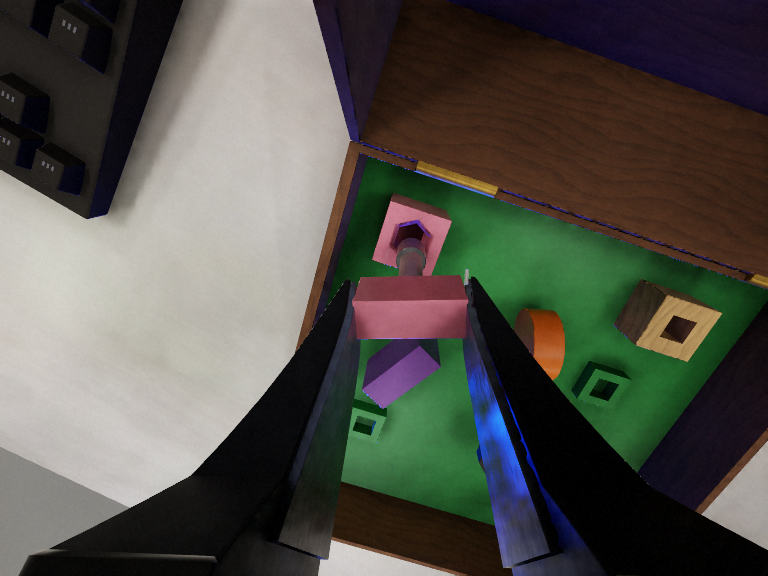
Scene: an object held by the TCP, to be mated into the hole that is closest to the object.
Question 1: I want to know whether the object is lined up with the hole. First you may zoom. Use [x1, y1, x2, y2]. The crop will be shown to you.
[360, 200, 460, 300]
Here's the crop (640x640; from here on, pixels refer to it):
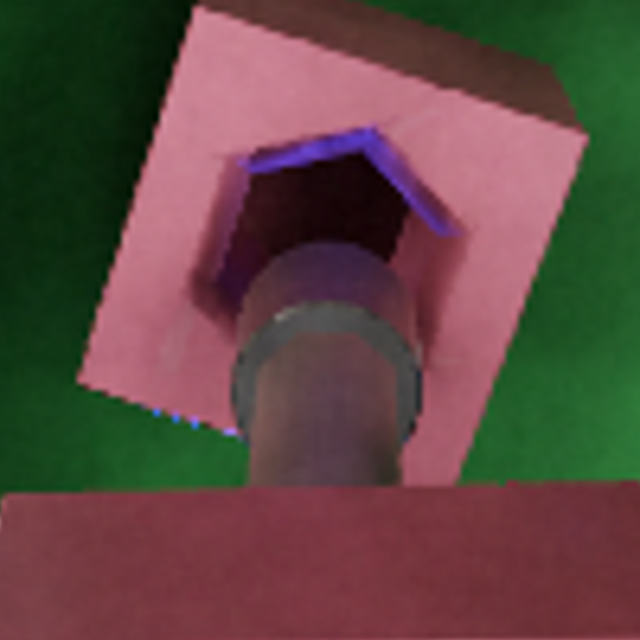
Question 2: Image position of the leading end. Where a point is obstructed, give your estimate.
[327, 326]
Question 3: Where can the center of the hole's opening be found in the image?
[326, 264]
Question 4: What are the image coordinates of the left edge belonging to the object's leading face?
[238, 324]
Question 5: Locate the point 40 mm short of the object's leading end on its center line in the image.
[323, 564]
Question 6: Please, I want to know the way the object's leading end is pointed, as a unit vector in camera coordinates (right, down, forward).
[0.07, -0.38, 0.92]
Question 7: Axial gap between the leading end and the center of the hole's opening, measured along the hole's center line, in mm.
Can't tell exactly from nearly end-on: probably 0 to 15 mm. A side view would settle it.
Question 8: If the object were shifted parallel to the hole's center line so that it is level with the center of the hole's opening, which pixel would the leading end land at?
[327, 321]
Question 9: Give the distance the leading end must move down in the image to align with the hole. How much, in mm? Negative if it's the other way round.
-3.8
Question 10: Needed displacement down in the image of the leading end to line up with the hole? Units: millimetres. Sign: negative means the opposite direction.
-3.8
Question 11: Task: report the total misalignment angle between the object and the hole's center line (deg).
2°
